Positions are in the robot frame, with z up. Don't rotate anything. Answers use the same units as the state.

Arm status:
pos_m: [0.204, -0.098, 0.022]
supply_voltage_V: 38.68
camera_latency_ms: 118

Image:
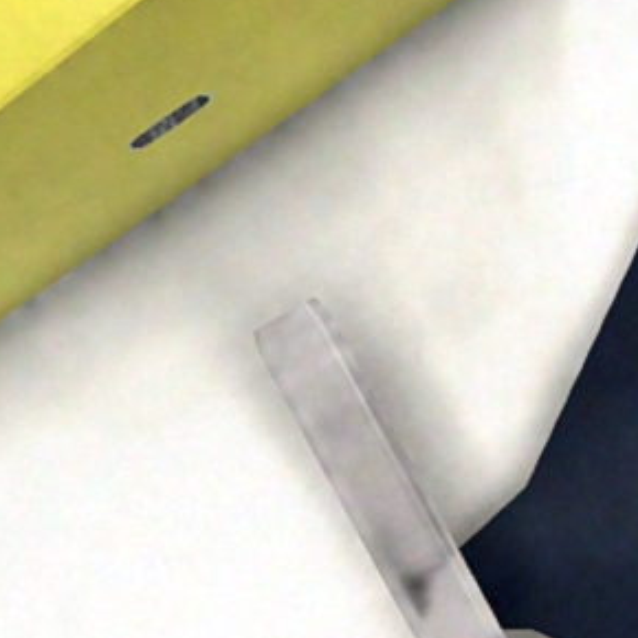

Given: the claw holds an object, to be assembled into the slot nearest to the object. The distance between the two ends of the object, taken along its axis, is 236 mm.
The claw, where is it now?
[0.204, -0.098, 0.022]

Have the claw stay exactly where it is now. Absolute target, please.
[0.204, -0.098, 0.022]
